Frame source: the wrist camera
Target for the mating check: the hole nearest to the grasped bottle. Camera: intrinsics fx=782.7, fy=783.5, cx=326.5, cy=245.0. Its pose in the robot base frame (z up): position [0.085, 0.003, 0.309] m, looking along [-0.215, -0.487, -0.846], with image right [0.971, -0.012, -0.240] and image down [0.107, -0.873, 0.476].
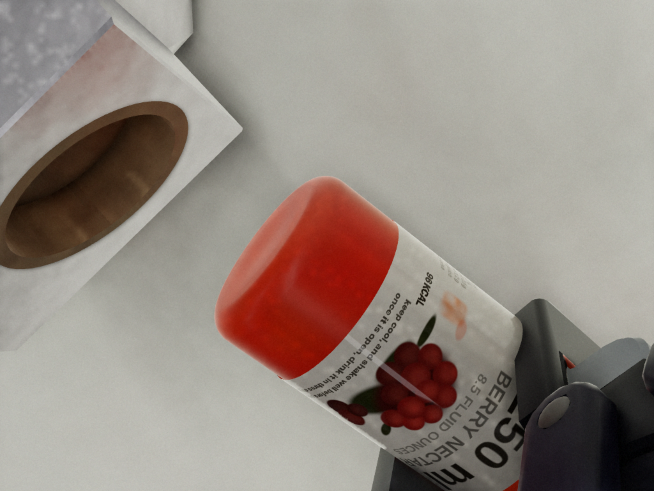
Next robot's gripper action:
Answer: Tilt the grasped bottle's tail end 13° left and 24° toward the camera, pivoting on its leading end. Shift the grasped bottle 14.4 mm left and 1.5 mm away from the camera. Then slide it straight in.
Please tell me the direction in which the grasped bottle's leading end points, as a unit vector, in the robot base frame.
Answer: [-0.76, 0.64, 0.12]
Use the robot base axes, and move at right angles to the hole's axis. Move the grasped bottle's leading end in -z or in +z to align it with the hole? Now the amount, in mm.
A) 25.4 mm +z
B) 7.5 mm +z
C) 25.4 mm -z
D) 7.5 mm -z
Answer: B
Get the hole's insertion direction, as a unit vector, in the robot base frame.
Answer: [-0.77, 0.55, -0.34]
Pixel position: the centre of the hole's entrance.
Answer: (95, 188)
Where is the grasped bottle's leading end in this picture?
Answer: (263, 244)
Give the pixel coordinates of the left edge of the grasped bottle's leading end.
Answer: (208, 320)
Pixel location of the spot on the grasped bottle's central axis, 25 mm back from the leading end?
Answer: (380, 330)
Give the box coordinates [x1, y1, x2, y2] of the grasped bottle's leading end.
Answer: [207, 170, 322, 322]
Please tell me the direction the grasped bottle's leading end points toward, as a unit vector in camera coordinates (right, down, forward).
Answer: [-0.77, -0.58, -0.25]
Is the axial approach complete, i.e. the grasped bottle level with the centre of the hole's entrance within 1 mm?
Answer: No
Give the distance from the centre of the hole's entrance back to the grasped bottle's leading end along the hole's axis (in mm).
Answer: 26.7
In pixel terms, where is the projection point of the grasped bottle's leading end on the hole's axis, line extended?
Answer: (197, 306)
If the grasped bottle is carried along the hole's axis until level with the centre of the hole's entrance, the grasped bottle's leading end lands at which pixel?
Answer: (159, 130)
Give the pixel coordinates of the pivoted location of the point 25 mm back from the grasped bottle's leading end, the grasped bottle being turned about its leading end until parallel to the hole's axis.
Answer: (368, 361)
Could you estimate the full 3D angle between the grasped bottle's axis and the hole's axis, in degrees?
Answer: 27
